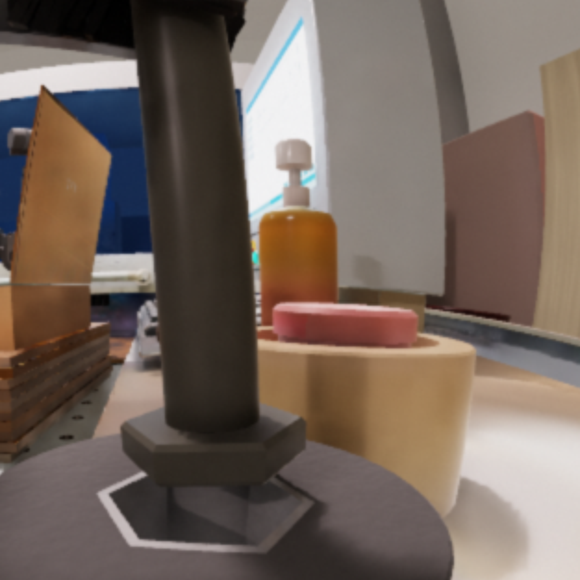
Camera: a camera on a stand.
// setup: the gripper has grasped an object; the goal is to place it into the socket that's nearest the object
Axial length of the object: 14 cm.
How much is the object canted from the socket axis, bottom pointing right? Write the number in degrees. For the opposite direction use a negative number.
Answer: 3
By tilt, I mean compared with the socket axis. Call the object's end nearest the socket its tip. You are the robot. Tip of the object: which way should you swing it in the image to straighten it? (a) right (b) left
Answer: b
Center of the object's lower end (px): [213, 455]
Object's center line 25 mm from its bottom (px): [207, 317]
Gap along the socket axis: 7 mm
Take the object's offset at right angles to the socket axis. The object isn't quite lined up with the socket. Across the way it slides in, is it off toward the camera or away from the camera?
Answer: away
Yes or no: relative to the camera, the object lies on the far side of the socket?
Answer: Yes
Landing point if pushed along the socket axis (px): [212, 488]
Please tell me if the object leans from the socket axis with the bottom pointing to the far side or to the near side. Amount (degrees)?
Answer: 0°
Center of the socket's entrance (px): [204, 498]
